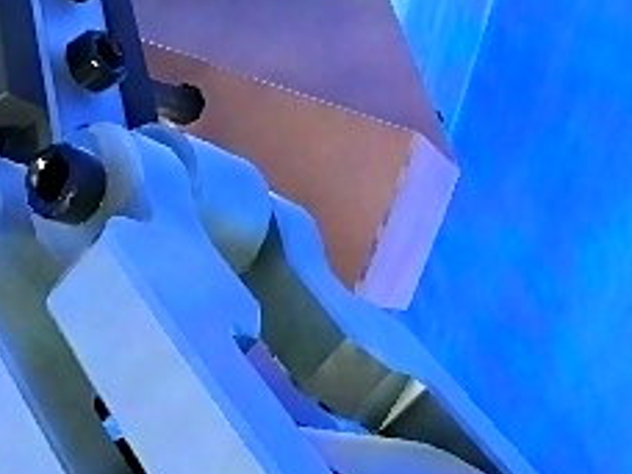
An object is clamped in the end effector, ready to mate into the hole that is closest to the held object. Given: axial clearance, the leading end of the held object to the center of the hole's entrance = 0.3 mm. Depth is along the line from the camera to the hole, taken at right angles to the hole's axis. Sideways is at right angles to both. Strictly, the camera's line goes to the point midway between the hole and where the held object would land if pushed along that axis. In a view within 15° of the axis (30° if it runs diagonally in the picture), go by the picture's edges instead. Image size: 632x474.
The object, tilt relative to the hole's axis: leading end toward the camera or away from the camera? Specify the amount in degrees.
Can't tell exactly from this view: somewhere between 48° toward and 4° toward. A closer look or another angle would help.
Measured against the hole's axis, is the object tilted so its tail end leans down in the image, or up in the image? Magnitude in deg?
Hard to tell from this view: somewhere between 25° up and 17° down. I'd look again from closer, or from another side.
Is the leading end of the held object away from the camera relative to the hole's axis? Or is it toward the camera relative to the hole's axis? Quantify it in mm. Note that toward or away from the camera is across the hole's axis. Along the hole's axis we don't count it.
Away, 1.9 mm
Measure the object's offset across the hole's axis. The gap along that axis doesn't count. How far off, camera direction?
1.9 mm too far from the camera.
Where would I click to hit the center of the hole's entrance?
[184, 104]
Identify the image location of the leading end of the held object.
[168, 101]
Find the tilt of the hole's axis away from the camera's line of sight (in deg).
26°
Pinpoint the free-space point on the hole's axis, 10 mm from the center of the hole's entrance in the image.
[150, 86]
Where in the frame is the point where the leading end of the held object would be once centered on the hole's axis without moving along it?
[183, 104]
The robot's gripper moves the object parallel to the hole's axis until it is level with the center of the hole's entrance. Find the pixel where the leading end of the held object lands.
[169, 102]
